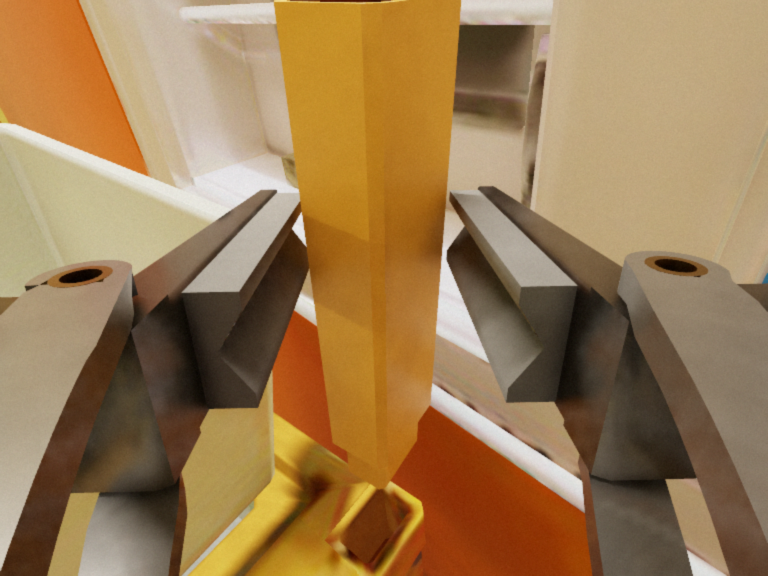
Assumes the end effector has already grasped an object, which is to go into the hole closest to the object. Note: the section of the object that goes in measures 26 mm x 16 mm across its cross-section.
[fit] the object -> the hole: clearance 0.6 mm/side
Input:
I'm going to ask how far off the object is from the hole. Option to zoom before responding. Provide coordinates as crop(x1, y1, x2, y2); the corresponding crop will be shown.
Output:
crop(120, 166, 530, 576)
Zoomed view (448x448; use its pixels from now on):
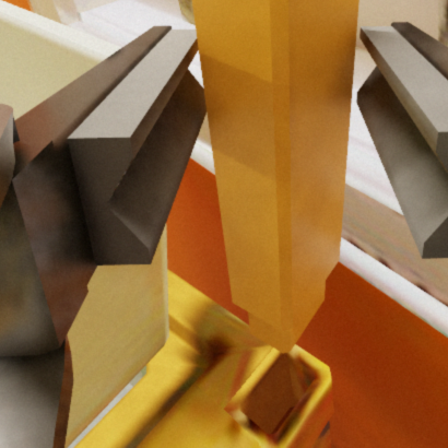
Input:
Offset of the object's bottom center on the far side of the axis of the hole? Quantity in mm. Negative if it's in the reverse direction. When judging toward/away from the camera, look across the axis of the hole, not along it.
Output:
+7
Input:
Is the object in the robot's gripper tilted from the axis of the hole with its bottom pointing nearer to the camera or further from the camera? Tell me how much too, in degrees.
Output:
further, 2 degrees
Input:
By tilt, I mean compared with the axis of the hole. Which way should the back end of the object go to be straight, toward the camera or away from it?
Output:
Away from the camera, by 2°.
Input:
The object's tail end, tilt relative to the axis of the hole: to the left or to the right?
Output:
right
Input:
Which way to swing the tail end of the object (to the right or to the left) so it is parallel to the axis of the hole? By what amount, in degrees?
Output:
left, 4 degrees
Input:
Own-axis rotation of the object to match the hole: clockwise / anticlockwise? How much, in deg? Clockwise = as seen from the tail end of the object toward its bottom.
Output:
clockwise, 6 degrees
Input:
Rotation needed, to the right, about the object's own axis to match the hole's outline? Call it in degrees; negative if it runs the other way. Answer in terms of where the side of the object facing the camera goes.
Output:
-6
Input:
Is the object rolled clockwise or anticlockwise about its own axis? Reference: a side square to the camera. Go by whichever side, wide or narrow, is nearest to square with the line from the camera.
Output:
clockwise
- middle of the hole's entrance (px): (278, 390)
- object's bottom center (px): (288, 312)
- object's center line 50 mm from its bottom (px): (285, 207)
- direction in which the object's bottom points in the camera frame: [0.01, 0.81, 0.59]
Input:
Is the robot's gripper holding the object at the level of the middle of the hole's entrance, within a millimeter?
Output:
no
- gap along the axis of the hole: 34 mm
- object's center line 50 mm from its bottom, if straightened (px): (271, 205)
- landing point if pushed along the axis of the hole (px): (296, 366)
